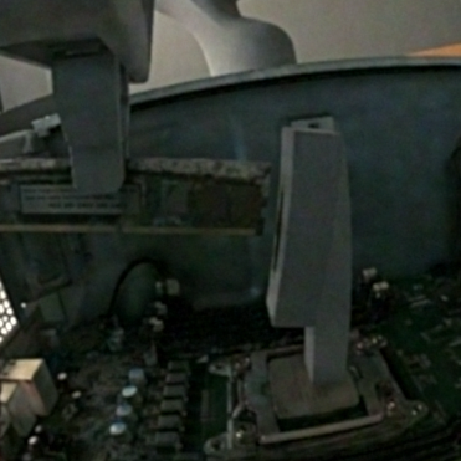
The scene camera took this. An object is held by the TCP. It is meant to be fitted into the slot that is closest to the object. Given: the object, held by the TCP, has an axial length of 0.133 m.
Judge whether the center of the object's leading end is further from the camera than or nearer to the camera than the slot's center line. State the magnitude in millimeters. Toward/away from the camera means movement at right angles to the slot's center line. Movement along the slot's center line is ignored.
Can't tell exactly from this view: probably between 0.0 mm and 10.0 mm further. A closer look or another angle would help.
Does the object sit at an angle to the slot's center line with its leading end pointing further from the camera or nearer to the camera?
further
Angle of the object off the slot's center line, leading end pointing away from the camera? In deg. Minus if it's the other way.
+7
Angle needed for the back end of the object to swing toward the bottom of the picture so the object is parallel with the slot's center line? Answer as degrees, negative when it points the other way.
0
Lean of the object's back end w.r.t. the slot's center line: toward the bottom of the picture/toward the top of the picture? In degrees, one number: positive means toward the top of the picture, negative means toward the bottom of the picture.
0
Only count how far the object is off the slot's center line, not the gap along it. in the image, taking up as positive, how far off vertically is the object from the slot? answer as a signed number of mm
+13.4 mm
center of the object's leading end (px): x=266, y=200
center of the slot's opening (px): x=278, y=233
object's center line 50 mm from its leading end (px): x=146, y=196
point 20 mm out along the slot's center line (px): x=229, y=232
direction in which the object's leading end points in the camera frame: [1.00, 0.02, -0.05]
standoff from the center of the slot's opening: 4.3 mm
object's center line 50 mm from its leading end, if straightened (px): x=147, y=197
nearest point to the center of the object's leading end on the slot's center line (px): x=268, y=233
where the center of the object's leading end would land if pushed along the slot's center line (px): x=276, y=200
